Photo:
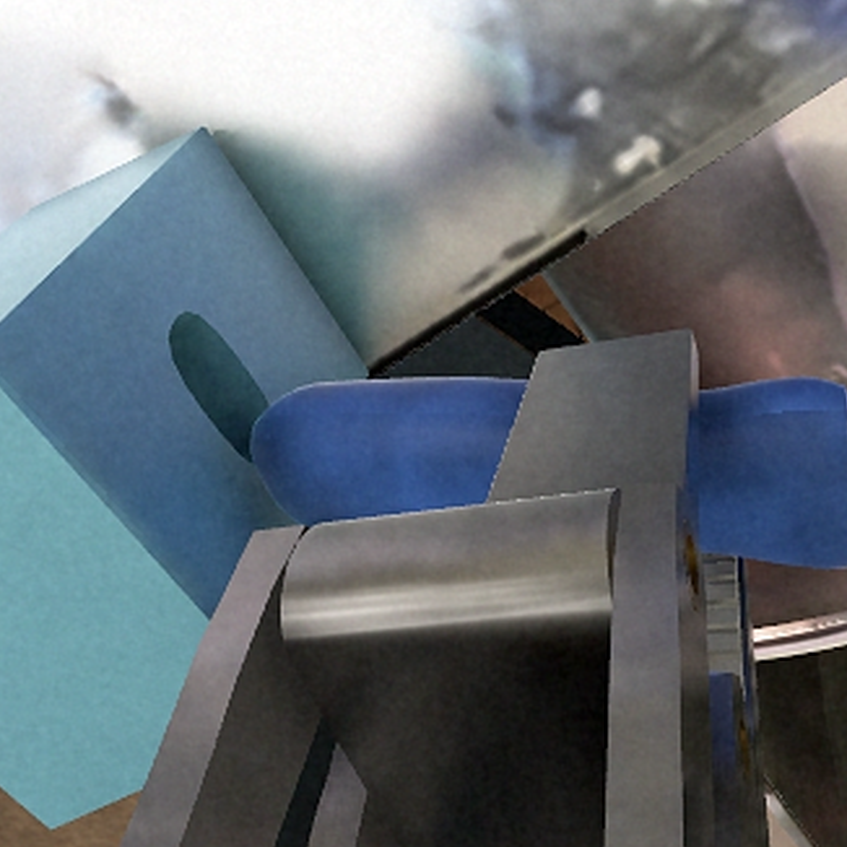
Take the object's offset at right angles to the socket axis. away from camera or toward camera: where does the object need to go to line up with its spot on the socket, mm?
away from camera, 3 mm

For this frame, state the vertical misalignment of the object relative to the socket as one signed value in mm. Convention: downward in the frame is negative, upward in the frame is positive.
-16 mm

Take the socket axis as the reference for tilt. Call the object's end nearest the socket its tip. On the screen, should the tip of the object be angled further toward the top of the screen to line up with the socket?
No

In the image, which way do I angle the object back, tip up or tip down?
Tip down

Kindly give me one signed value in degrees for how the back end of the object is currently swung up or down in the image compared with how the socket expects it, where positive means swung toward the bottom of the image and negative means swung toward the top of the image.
+19°

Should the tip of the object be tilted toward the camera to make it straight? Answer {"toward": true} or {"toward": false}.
{"toward": true}

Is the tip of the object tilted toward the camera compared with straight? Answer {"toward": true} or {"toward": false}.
{"toward": false}

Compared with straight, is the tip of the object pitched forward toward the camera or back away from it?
The tip is pitched back away from the camera.
